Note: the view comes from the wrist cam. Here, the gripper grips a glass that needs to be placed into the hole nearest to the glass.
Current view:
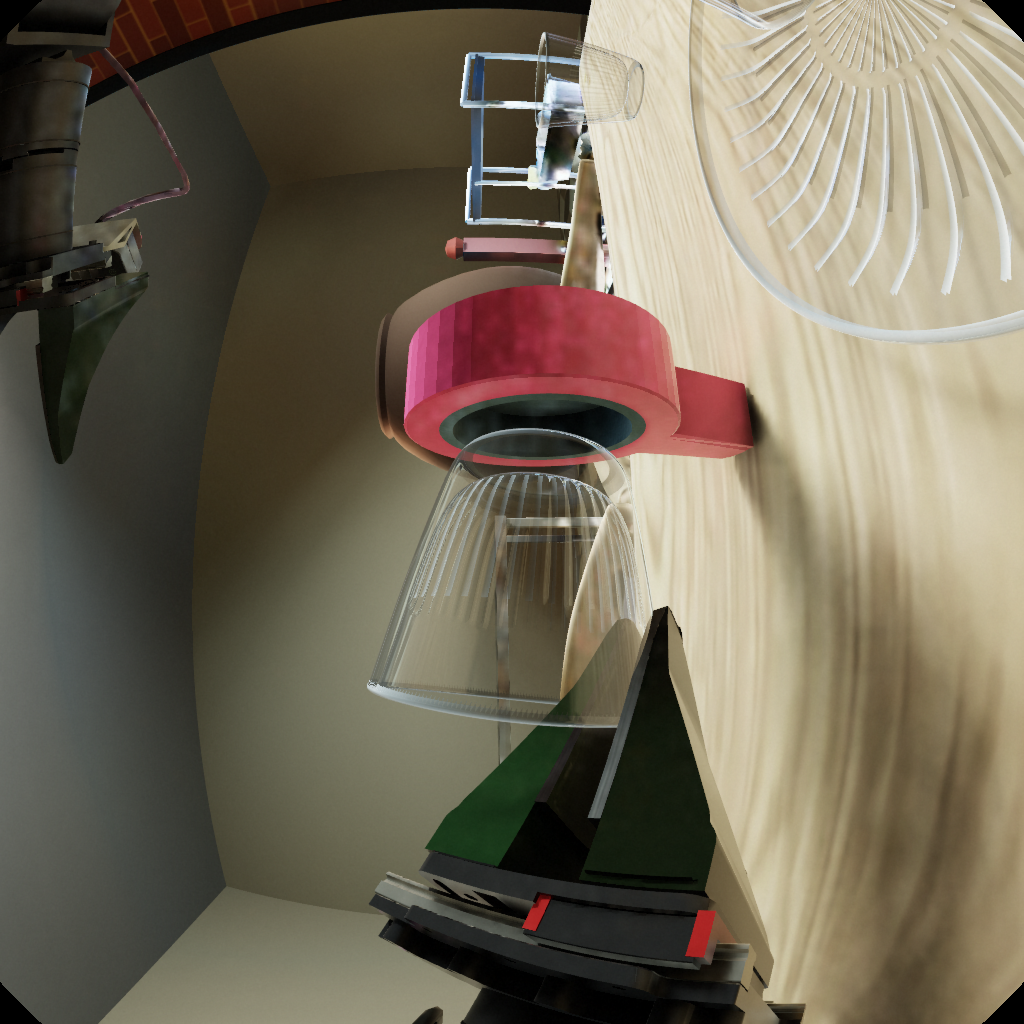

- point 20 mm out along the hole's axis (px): [543, 486]
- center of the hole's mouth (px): [542, 433]
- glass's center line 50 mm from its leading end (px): [526, 616]
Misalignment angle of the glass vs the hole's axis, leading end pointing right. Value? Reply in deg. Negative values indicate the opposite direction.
6
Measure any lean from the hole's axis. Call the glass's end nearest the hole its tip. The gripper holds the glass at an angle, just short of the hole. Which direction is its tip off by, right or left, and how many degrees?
Right, 6 degrees
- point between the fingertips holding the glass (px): [660, 645]
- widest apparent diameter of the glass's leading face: 165 px
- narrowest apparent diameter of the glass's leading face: 70 px
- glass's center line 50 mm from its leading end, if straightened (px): [543, 618]
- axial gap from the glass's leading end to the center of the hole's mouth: 16.4 mm
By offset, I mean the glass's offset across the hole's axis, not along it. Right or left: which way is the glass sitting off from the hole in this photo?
left
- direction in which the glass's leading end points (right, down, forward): [0.11, -0.94, 0.33]
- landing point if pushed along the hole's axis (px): [539, 421]
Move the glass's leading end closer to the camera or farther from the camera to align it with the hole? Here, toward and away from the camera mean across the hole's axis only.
farther
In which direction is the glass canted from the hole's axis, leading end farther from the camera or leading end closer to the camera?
farther
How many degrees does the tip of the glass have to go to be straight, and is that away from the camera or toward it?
11°, toward the camera
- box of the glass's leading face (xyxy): [459, 426, 623, 497]
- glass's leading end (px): [540, 467]
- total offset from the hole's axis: 13.3 mm
